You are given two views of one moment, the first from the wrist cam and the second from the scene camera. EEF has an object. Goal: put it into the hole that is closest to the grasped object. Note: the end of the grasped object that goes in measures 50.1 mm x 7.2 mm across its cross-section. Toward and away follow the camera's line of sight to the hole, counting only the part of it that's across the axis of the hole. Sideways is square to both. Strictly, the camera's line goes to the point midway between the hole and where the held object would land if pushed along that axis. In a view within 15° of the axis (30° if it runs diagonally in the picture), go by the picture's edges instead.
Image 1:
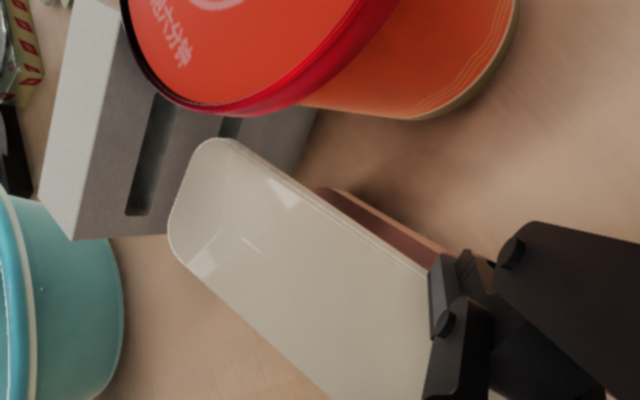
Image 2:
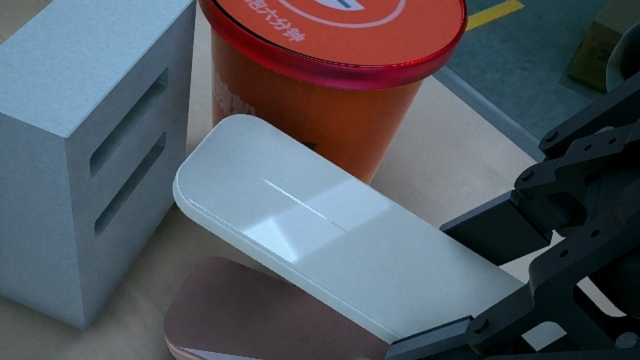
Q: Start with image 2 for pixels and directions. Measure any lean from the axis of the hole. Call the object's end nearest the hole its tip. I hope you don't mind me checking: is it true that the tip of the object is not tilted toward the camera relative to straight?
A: No

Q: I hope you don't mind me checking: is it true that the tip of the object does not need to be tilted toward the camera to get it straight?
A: Yes

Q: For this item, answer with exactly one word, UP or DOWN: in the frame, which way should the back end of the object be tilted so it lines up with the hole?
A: UP
